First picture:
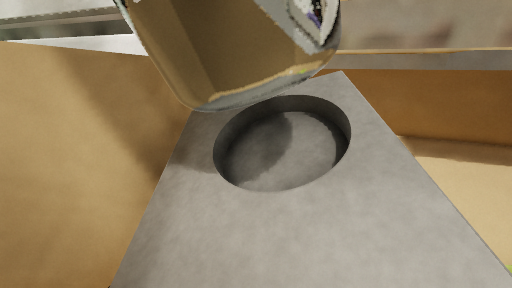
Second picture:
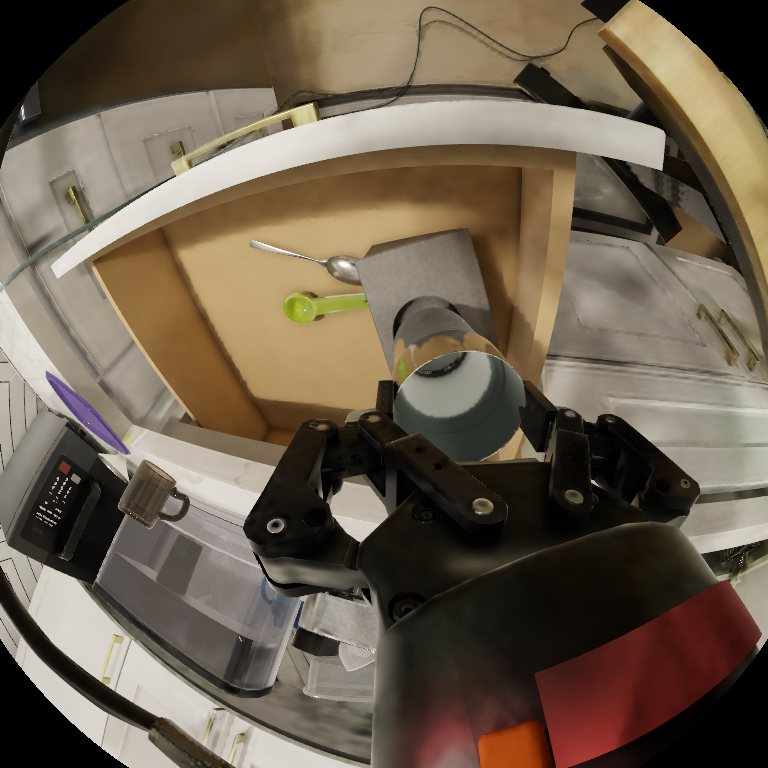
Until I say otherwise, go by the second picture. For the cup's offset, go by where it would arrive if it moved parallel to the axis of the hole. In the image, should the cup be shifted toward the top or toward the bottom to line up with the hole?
Toward the top
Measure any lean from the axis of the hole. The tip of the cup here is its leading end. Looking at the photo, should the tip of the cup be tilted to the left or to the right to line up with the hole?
To the right.
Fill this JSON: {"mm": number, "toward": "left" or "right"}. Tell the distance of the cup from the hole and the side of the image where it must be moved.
{"mm": 2.0, "toward": "left"}
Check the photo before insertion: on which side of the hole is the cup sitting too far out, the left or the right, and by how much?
The right, 2.0 mm
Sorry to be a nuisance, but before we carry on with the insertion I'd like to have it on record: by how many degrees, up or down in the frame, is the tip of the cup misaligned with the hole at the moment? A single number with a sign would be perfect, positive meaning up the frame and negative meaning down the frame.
+7.6°
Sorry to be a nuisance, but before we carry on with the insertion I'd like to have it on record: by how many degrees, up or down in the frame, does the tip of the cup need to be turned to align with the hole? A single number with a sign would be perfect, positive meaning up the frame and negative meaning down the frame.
-7.6°
